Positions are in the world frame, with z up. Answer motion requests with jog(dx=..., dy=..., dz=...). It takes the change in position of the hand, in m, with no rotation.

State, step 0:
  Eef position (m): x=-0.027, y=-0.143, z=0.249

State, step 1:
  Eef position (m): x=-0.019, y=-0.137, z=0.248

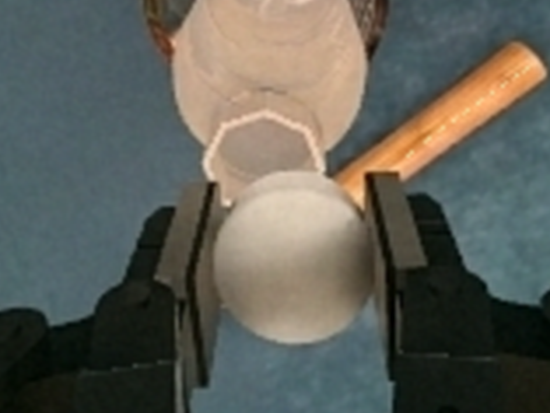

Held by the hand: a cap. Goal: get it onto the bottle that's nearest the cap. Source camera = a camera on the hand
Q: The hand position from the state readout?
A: x=-0.019, y=-0.137, z=0.248
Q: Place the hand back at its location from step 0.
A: jog(dx=-0.008, dy=-0.006, dz=0.001)
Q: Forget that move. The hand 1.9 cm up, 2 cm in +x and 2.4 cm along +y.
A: jog(dx=0.020, dy=0.024, dz=0.019)
